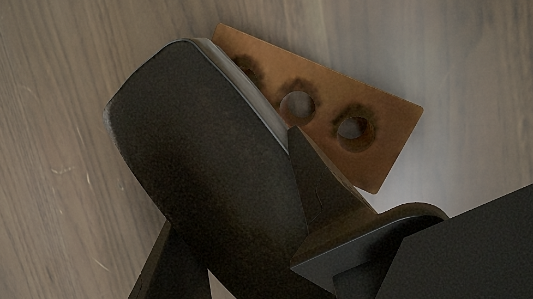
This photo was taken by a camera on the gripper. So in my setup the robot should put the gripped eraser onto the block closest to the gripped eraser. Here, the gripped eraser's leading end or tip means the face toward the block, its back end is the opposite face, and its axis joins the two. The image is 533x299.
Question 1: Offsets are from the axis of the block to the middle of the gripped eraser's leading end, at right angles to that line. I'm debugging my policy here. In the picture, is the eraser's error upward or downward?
Downward
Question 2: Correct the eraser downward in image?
No
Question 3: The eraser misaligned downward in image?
Yes
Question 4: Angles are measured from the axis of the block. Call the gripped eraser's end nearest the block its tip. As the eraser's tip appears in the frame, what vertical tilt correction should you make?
Tip tilted down
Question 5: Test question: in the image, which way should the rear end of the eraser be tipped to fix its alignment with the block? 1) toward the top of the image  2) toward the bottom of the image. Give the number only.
1
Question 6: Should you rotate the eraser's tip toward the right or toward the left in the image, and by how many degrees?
Toward the left, 5°
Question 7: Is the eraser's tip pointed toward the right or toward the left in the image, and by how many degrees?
Toward the right, 5°
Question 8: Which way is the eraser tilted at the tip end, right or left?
Right
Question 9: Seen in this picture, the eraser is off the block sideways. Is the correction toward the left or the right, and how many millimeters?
Toward the right, 18.5 mm
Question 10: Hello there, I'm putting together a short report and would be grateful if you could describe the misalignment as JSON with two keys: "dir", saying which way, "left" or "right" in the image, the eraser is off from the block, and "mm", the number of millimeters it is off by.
{"dir": "left", "mm": 18.5}
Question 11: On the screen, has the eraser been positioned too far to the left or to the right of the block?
It has been positioned too far to the left.
